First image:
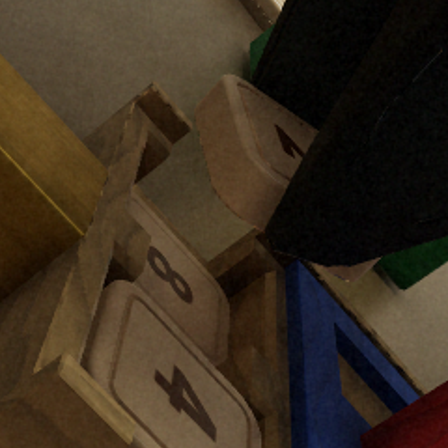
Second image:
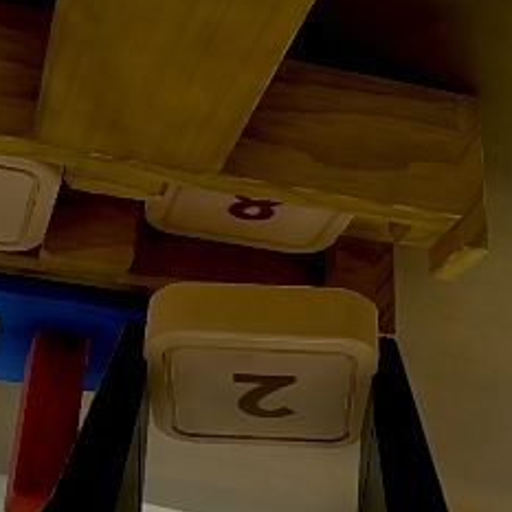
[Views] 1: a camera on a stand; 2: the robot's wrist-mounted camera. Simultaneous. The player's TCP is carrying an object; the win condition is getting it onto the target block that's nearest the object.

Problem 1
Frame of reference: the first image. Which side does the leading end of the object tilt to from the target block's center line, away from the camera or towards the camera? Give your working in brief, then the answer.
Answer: If it were straight, the object would be seen about 77° from end-on
It's seen about 71° from end-on
Its back end leans 77 - 71 = 6° towards the camera, so its leading end points away from the camera
Answer: away
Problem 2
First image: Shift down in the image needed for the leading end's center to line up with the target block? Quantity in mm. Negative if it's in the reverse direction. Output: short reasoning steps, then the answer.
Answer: Leading end at (273, 193), target block at (170, 275)
Gap along the axis ≈ 19.8 mm
Pushed straight on, it lands at (170, 269)
Its miss has a component of 4.6 px up in the image
Scale that way ≈ 6.63 px/mm
Offset = 4.6 / 6.63 = 0.7 mm
Answer: +0.7
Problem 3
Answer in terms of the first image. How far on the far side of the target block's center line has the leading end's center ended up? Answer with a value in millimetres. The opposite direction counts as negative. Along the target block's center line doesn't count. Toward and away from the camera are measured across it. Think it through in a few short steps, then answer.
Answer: The first image: leading end at (273, 193), target block at (170, 275)
The second image: leading end at (263, 344), target block at (257, 204)
Let g be the gap along the axis, d the offset away from the first image's camera, and s the offset downward in the first image
s ≈ -0.7 mm
In the first image it looks 19.1 mm out along the axis: 0.94 g + 0.35 d = 19.1
In the second image it looks 1.7 mm across the axis (right is positive): 0.84 d - 0.54 s = 1.7
Solving: g = 19.7 mm, d = 1.6 mm
Answer: +1.6
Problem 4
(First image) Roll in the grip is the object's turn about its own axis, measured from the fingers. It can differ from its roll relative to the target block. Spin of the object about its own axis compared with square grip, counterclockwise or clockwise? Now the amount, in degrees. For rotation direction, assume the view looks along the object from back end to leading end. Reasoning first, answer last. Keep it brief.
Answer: Across its leading end, its midline runs from (199, 147) to (341, 236)
Square in the fingers, that would run from (199, 145) to (342, 238)
So it's rolled about 2° counterclockwise
Answer: counterclockwise, 2°
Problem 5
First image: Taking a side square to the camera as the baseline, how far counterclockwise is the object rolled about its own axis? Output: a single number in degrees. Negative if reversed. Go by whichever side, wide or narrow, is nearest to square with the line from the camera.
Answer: +32
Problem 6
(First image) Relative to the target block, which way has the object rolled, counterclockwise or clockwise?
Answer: counterclockwise
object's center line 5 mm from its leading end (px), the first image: (296, 169)
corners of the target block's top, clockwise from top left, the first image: (119, 173), (233, 296), (228, 389), (94, 248)
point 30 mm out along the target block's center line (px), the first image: (330, 156)
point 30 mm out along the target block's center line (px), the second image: (246, 421)
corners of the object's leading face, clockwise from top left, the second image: (146, 277), (381, 287), (365, 401), (161, 393)
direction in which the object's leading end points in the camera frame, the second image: [0.04, -0.75, 0.66]
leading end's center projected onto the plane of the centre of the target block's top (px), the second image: (269, 205)
